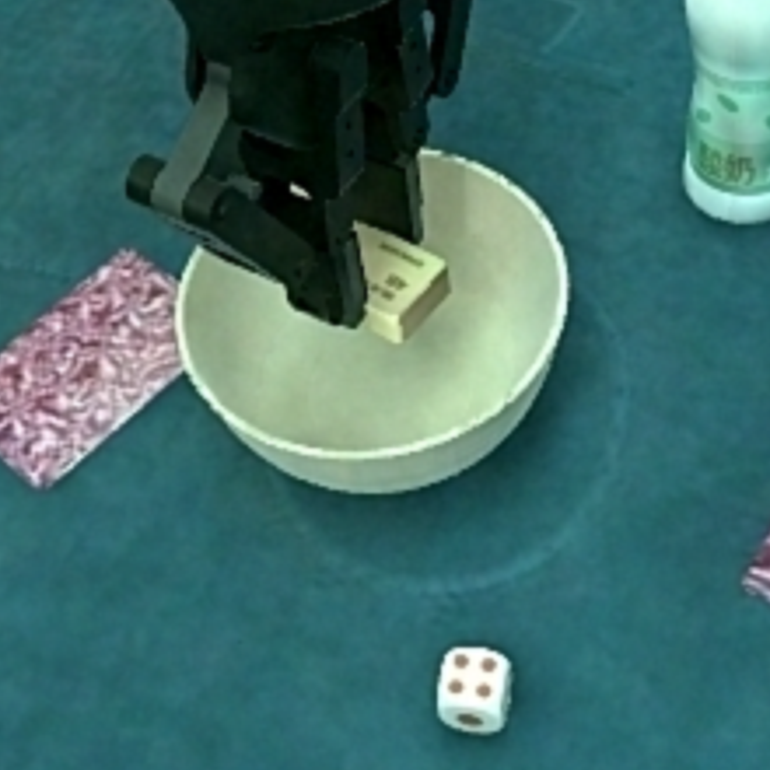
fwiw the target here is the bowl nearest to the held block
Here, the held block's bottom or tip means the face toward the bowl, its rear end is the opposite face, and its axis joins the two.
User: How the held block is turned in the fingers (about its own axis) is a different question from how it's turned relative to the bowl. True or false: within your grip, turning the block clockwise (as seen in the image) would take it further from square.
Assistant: True
